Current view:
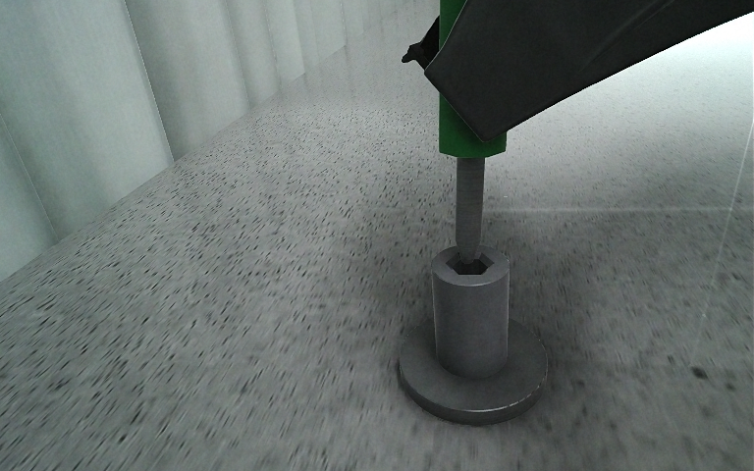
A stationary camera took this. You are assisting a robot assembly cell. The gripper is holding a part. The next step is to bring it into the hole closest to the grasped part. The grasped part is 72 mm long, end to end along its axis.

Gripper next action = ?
Tilt the part's top 2.8 degrees left and 3.9 degrees closer to the camera, pivoting on its lower end. Shift the part 3.6 mm farther from the camera. Then guide it straight in.
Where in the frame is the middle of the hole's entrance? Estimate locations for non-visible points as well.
(469, 263)
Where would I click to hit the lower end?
(467, 261)
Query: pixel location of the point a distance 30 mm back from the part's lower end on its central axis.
(470, 156)
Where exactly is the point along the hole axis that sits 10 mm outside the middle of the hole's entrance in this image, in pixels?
(469, 232)
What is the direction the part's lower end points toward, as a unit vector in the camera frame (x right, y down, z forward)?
[0.05, 0.90, 0.42]
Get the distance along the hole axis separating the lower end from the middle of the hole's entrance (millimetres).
2.7 mm
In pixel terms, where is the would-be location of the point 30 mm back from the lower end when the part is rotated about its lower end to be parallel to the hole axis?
(465, 159)
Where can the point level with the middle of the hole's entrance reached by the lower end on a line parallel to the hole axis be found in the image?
(467, 270)
